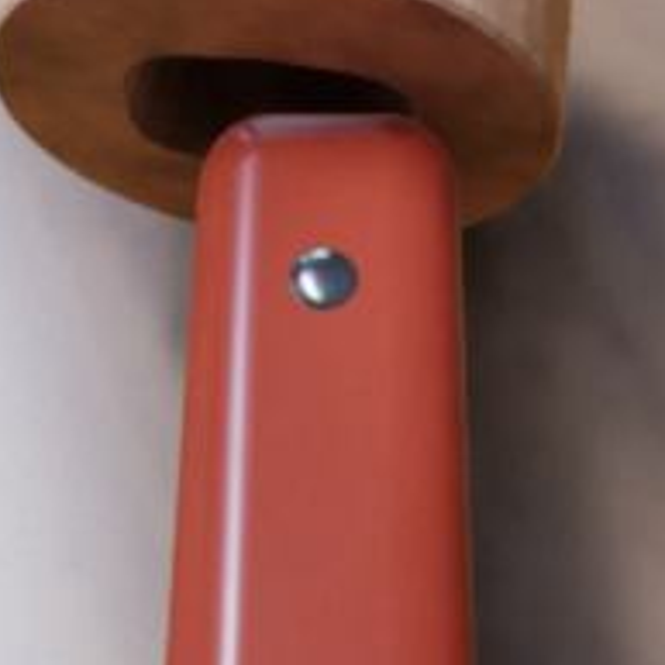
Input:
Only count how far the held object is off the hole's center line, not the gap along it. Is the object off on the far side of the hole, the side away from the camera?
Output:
No
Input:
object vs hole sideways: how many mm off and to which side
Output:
4.3 mm, right
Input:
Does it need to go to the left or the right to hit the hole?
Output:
left
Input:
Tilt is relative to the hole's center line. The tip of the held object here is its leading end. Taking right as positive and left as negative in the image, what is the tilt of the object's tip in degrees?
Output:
-6°
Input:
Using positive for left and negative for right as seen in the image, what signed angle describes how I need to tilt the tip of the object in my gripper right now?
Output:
-6°
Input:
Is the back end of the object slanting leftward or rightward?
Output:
It slants rightward.
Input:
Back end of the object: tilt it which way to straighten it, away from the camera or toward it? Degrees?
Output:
Away from the camera, 5°
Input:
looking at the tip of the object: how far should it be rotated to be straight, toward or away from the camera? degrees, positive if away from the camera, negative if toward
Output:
-5°
